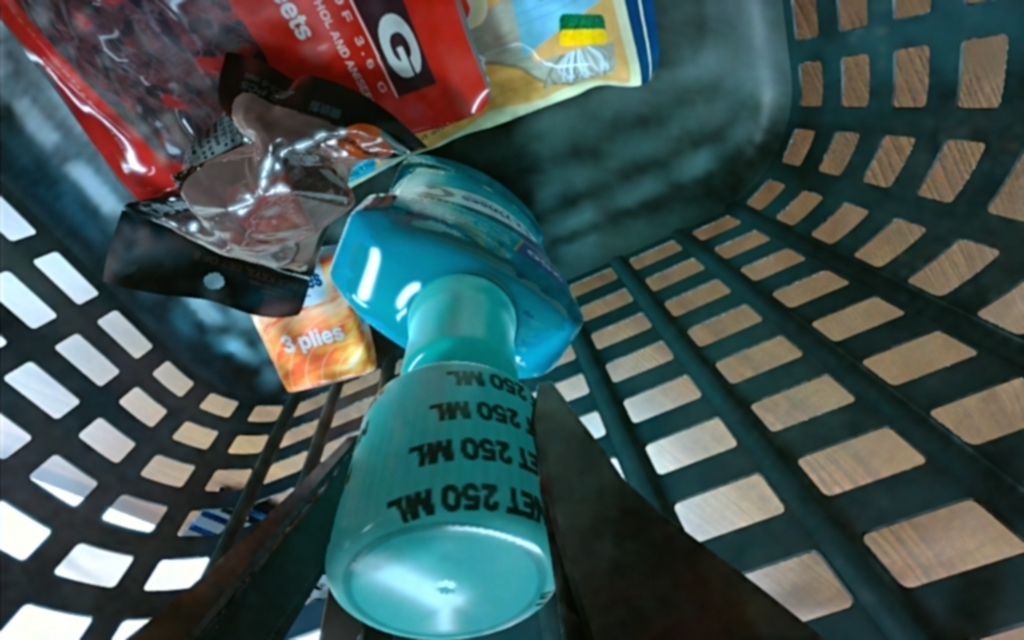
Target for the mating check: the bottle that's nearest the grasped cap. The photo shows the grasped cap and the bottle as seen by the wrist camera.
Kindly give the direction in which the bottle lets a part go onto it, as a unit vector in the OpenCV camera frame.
[-0.08, -0.46, 0.88]

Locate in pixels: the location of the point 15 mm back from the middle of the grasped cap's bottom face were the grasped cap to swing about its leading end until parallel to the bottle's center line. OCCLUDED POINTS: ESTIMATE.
(453, 496)

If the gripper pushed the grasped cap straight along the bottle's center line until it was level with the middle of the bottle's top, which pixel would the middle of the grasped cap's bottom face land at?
(458, 402)

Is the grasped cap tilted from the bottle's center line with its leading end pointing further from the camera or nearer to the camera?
Nearer

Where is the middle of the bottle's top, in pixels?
(459, 392)

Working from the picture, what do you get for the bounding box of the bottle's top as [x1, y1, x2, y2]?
[398, 340, 519, 438]

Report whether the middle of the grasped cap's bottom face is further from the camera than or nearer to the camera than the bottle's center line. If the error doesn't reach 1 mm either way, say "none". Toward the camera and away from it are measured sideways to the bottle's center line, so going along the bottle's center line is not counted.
Further

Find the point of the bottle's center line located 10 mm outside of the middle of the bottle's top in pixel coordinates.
(458, 426)

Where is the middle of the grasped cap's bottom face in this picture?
(456, 430)

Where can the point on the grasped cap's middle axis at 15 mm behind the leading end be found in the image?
(452, 499)

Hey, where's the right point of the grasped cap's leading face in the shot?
(544, 432)

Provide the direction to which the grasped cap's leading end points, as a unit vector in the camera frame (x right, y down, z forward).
[-0.06, -0.49, 0.87]

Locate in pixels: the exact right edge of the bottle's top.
(519, 394)

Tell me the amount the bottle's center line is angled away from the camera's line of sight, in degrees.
37 degrees

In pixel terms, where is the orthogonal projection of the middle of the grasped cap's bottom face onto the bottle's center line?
(458, 419)

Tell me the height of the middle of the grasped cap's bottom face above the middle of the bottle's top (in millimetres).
8.1 mm

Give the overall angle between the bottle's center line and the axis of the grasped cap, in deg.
2 degrees
